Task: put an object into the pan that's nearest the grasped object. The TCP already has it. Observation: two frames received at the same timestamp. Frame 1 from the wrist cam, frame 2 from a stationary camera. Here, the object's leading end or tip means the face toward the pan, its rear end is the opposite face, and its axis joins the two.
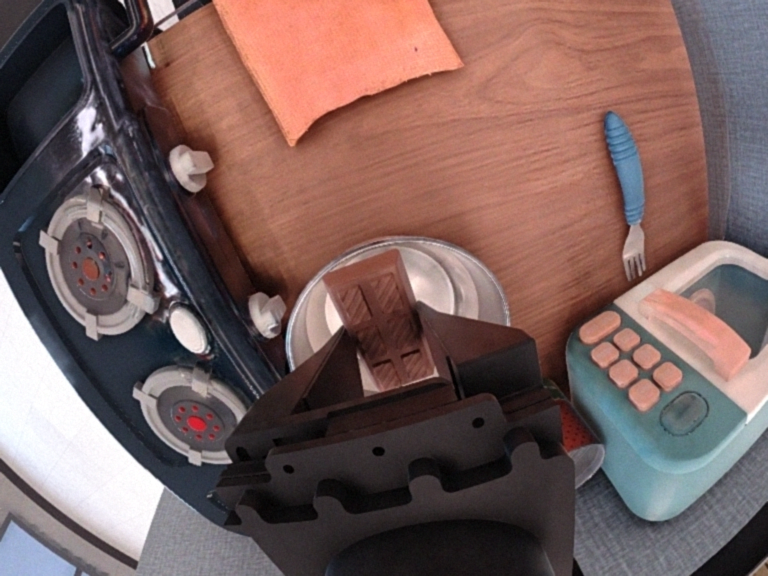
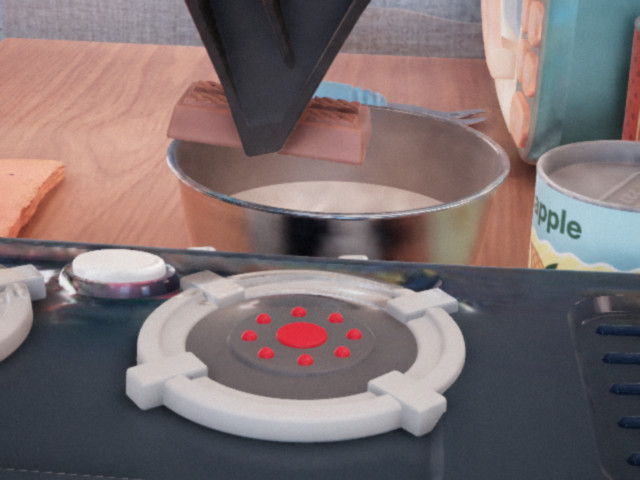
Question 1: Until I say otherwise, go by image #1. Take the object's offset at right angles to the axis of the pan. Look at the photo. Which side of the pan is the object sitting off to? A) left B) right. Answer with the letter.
A
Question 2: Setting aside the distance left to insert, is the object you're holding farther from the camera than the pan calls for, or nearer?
Nearer
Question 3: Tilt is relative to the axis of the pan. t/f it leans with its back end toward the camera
false
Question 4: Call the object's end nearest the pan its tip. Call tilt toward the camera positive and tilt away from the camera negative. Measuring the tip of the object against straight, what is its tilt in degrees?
+5°
